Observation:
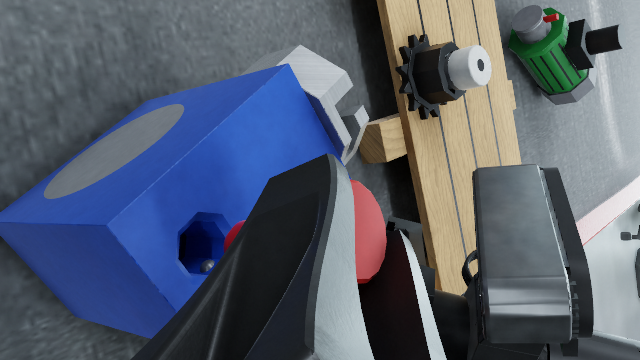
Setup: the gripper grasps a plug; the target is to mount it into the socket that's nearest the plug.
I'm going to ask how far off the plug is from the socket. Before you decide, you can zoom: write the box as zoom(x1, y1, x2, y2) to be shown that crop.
zoom(160, 110, 410, 360)
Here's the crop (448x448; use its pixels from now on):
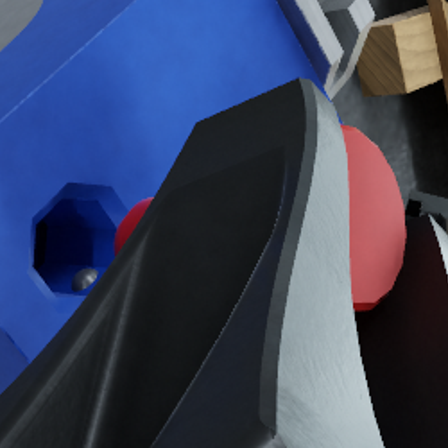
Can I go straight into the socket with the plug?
Not yet. Swing the plug's tail end 8° toward the bottom of the picture and 5° nearer to the camera, pivoting on its leading end. Shift the plug 2.2 mm nearer to the camera. Then guide it straight in.
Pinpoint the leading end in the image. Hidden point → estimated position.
x=140, y=248
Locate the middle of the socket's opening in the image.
x=85, y=248
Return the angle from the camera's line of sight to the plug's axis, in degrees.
43°
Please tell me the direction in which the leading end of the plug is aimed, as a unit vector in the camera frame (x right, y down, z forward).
[-0.77, 0.18, 0.61]
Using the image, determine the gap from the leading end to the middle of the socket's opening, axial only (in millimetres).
12.6 mm
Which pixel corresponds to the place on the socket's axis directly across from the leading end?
x=129, y=250
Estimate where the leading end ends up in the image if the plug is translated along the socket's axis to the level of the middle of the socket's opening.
x=96, y=246
